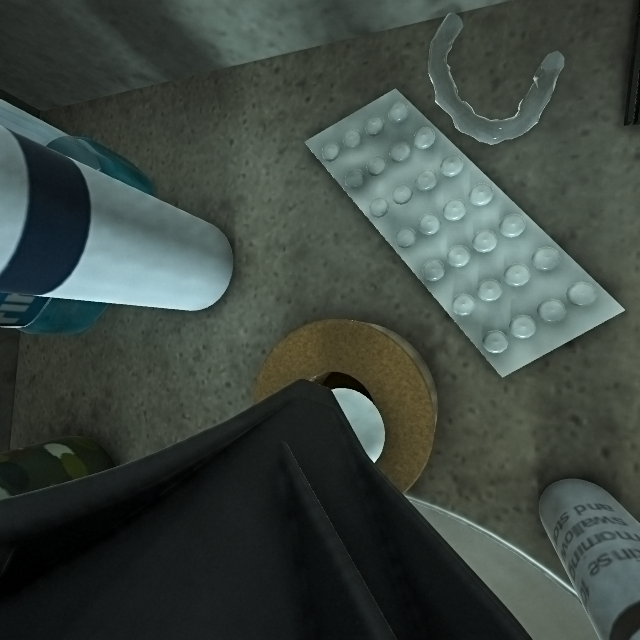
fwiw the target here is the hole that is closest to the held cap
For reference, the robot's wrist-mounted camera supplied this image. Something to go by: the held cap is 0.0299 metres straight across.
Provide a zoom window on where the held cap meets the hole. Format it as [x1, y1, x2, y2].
[230, 350, 440, 560]
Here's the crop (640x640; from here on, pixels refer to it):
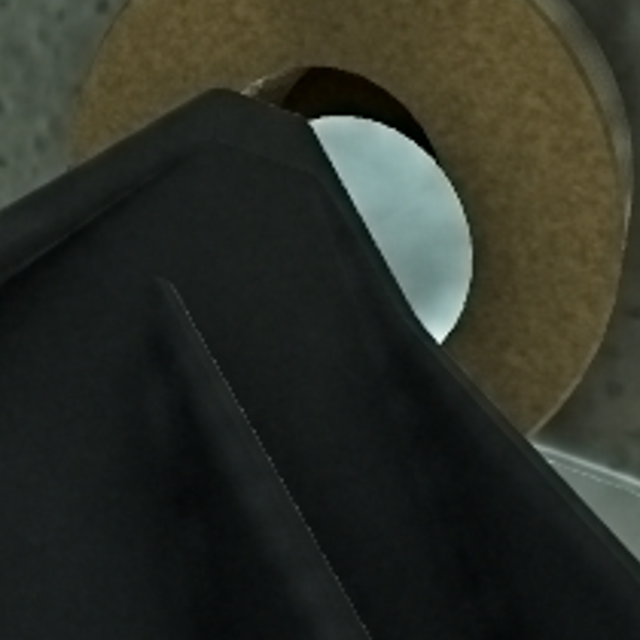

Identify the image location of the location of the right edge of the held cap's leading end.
[476, 253]

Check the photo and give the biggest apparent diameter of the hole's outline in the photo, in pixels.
267

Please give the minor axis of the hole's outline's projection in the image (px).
239

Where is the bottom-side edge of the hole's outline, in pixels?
[318, 327]

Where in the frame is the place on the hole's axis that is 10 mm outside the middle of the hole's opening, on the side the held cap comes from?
[292, 212]

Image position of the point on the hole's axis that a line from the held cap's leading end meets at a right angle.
[294, 211]

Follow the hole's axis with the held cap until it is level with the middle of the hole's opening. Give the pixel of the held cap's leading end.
[381, 216]

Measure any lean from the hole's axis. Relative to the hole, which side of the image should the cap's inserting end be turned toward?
Left

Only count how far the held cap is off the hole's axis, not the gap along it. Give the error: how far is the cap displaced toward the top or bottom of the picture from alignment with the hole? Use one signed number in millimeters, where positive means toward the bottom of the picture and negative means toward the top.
+2.0 mm

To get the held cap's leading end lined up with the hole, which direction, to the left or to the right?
left

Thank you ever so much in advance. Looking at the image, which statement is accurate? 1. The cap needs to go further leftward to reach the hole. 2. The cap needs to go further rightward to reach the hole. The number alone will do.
1

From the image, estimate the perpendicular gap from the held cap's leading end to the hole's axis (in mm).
8.9
